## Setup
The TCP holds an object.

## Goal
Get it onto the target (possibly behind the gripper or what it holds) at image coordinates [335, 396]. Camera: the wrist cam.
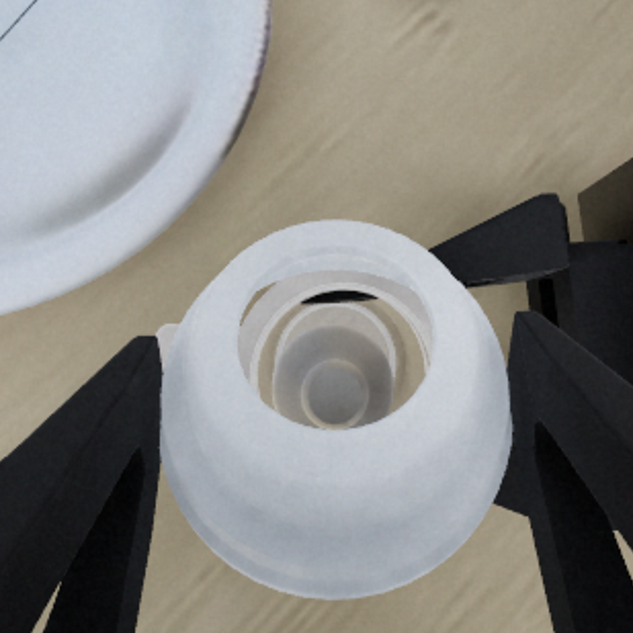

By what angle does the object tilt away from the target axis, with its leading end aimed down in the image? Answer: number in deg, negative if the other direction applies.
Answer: 27
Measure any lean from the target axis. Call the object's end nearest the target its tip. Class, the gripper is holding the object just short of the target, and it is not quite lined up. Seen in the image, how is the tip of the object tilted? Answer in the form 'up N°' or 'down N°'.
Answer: down 27°
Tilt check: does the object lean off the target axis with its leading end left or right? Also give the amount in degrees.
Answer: Right, 1 deg
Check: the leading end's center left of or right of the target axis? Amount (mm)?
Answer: Left, 0.4 mm
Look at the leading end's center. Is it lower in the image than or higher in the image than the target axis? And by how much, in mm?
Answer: Higher, 0.5 mm
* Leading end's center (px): [335, 404]
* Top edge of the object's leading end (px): [335, 256]
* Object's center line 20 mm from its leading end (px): [336, 343]
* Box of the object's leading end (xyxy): [161, 256, 508, 601]
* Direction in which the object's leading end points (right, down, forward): [-0.01, 0.65, 0.76]
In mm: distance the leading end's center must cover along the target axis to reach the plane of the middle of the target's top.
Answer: Can't tell exactly when looking along the axis: about 10 to 26 mm. A side view would help.
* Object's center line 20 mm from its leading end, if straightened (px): [338, 418]
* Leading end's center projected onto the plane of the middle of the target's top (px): [333, 392]
